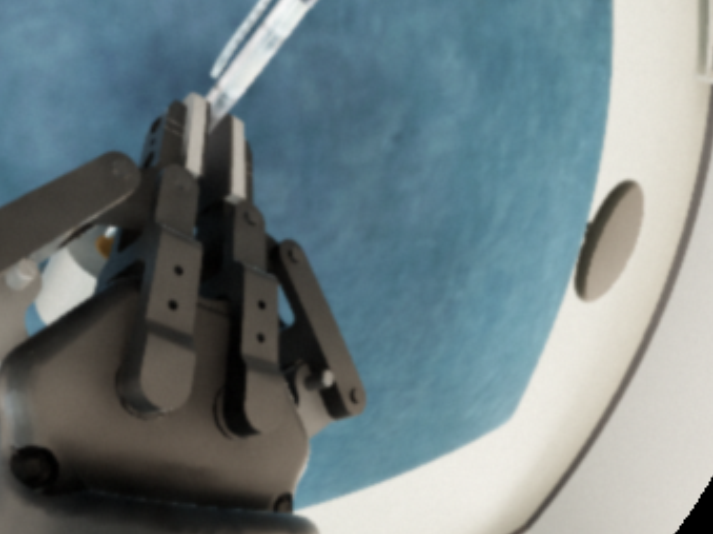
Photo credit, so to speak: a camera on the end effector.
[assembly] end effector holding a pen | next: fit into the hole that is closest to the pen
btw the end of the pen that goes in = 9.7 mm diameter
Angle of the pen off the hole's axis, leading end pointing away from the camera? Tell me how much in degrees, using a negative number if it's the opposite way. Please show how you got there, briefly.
Leading end at [108, 235]
50 mm back along its center line: [174, 157]
If it were straight, that would be at [158, 144]
The difference has a component of 2.2 px nearer to the camera
At about 1.18 px/mm, that's 2.2 / 1.18 = 1.9 mm
Its tail end leans asin(1.9 / 50) = 2° that way, so its leading end points further from the camera
Final answer: 2
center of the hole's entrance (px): [113, 248]
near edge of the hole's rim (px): [108, 257]
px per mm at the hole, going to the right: 2.2
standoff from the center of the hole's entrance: 7.5 mm
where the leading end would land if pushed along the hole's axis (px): [101, 246]
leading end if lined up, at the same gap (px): [119, 237]
